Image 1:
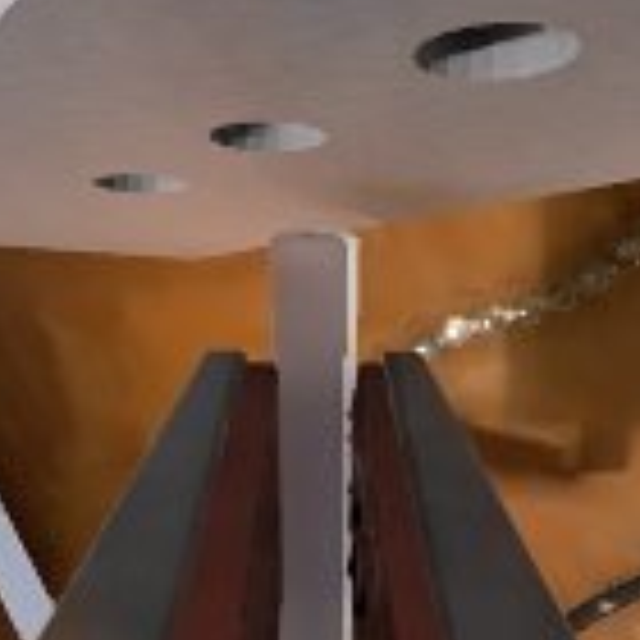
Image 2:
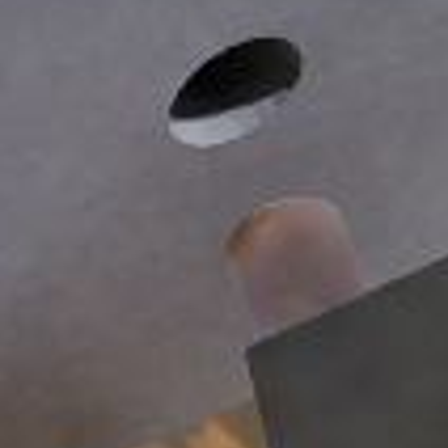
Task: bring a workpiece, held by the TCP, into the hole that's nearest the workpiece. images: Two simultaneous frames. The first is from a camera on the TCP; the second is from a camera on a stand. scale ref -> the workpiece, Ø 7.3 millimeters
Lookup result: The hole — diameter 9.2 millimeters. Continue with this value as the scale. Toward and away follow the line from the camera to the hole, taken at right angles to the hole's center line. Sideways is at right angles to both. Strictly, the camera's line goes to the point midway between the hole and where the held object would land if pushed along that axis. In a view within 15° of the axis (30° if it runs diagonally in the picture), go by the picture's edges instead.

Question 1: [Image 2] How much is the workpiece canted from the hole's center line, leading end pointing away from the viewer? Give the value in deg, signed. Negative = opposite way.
-3

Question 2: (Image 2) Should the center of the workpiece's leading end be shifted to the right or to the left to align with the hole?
right

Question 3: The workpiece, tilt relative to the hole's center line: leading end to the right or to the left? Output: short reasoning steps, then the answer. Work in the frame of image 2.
Leading end at (279, 226)
10 mm back along its center line: (337, 377)
If it were straight, that would be at (366, 357)
The difference has a component of 35.6 px to the left
At about 17.55 px/mm, that's 35.6 / 17.55 = 2.0 mm
Its back end leans asin(2.0 / 10) = 12° that way, so its leading end points to the right
So: right

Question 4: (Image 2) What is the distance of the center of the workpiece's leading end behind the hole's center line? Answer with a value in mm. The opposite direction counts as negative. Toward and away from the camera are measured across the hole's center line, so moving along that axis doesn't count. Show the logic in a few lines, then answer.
Image 2: leading end at (279, 226), hole at (235, 92)
Image 1: leading end at (314, 233), hole at (268, 137)
Let g be the gap along the axis, d the offset away from image 2's camera, and s the offset to the right in image 2
s ≈ -2.3 mm
In image 2 it looks 8.0 mm out along the axis: 0.85 g + 0.53 d + 0.01 s = 8.0
In image 1 it looks 3.7 mm across the axis (right is positive): 0.99 d + 0.17 s = 3.7
Solving: g = 6.9 mm, d = 4.1 mm
So: 4.1
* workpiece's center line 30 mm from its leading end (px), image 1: (313, 563)
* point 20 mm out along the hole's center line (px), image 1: (269, 395)
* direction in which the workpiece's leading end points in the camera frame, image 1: [0.00, -0.95, -0.32]
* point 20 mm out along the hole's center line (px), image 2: (412, 352)
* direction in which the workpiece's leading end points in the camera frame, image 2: [-0.27, -0.75, 0.60]
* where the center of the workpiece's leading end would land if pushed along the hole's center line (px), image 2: (225, 143)
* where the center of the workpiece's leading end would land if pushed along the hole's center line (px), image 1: (314, 147)
